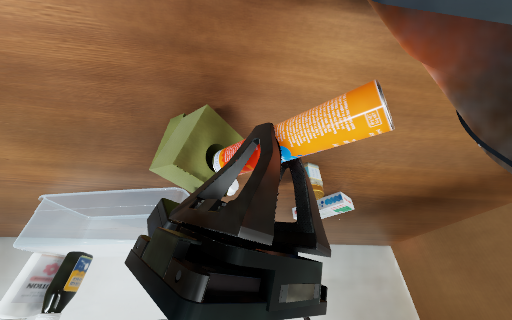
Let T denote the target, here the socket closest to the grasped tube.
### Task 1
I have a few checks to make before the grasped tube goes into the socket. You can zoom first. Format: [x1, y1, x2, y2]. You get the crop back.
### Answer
[190, 90, 340, 240]
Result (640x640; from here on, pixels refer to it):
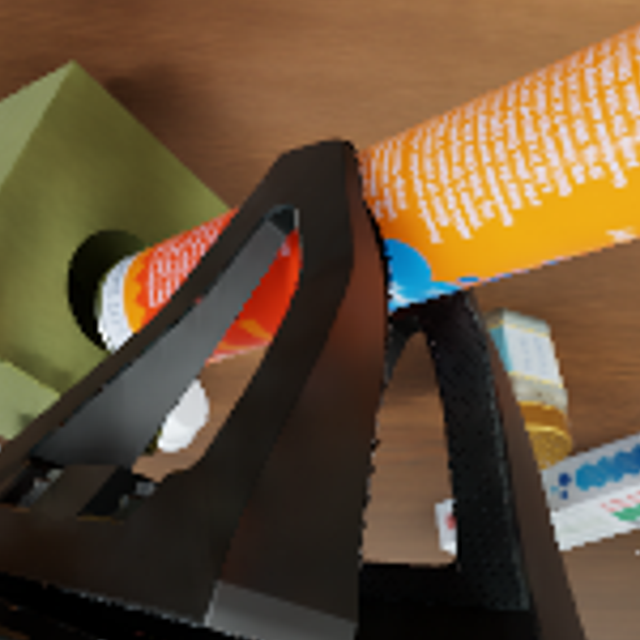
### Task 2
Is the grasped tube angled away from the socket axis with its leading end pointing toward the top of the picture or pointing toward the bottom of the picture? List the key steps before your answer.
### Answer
Leading end at (147, 316)
50 mm back along its center line: (317, 253)
If it were straight, that would be at (321, 287)
The difference has a component of 34.2 px toward the top of the picture
At about 5.41 px/mm, that's 34.2 / 5.41 = 6.3 mm
Its tail end leans asin(6.3 / 50) = 7° that way, so its leading end points toward the bottom of the picture
Final answer: down
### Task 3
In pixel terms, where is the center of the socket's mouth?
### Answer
(120, 291)
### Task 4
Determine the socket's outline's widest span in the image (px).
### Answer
126
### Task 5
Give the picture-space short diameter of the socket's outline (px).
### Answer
101
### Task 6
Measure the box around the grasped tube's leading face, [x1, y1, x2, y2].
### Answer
[95, 257, 194, 378]
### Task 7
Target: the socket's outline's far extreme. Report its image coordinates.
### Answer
(167, 283)
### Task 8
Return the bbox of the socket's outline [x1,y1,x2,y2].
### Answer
[66, 229, 169, 354]
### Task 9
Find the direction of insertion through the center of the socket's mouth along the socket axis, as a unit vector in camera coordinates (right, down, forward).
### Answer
[-0.75, 0.12, 0.65]
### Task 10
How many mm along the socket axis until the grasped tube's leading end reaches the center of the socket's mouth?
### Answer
7.1 mm
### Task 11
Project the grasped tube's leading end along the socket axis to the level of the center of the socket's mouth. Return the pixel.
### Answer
(127, 320)
